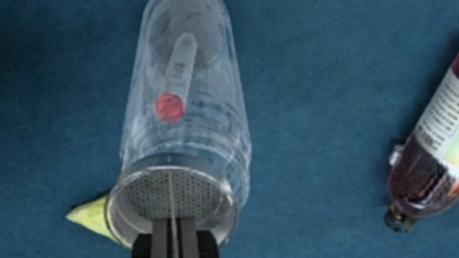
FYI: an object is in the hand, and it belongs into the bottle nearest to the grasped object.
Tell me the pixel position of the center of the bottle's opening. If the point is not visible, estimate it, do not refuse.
x=185, y=193
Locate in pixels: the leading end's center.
x=173, y=195
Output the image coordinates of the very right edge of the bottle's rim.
x=243, y=194
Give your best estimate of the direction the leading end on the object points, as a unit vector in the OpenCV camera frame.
[-0.02, -0.69, 0.72]
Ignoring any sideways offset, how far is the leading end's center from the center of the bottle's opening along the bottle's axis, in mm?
22.7 mm
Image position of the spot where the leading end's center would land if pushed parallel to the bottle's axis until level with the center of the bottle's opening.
x=174, y=159
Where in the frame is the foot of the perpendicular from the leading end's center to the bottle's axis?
x=185, y=229
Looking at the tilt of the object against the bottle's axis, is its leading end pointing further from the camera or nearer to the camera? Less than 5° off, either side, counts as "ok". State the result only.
ok
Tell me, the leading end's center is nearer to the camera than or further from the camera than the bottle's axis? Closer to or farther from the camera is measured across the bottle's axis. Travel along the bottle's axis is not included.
nearer
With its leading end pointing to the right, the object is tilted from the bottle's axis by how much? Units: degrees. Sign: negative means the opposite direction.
1
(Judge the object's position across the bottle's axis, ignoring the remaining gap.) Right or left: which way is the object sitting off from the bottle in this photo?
left
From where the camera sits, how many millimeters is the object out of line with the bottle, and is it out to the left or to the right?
5.4 mm, to the left
